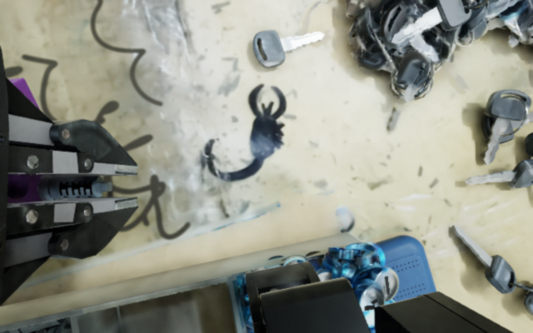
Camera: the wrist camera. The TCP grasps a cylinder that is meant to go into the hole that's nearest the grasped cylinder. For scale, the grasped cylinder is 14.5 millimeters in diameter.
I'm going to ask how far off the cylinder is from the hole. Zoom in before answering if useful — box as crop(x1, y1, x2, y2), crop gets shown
crop(0, 110, 170, 280)
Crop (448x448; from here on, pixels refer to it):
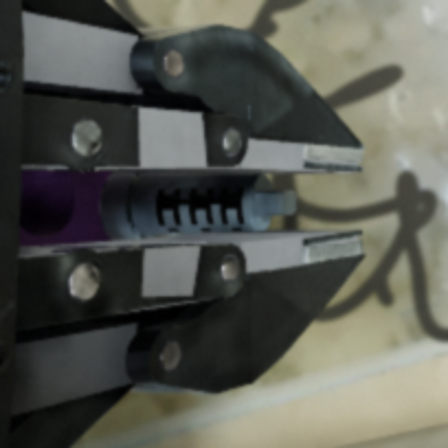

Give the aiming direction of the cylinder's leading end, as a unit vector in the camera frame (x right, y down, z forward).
[-0.99, 0.00, -0.17]

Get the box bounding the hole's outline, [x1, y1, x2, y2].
[5, 146, 75, 237]

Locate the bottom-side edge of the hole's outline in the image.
(48, 236)

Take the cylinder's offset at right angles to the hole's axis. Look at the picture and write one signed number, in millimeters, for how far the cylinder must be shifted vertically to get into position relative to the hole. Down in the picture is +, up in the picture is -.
-4 mm

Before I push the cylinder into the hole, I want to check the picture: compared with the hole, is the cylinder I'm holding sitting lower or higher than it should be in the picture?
lower

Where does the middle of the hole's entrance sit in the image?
(42, 191)

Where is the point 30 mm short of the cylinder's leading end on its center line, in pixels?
(284, 203)

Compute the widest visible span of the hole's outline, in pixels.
92 px

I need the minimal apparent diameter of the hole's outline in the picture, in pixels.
69 px

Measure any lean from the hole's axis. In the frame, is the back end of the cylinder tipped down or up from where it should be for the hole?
down

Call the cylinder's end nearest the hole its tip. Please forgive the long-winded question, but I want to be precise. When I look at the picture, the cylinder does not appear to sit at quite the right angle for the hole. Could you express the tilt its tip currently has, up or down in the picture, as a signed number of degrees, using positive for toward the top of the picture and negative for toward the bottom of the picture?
+7°

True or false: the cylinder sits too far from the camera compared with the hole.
True

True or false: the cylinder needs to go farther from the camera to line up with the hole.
False

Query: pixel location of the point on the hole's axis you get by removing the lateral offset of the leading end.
(104, 184)

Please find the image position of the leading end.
(120, 205)

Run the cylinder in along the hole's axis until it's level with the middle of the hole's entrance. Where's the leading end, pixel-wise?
(59, 212)

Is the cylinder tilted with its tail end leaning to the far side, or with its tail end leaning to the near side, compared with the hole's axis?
Far side

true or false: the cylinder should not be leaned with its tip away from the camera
false

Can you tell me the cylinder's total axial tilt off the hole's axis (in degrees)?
9°
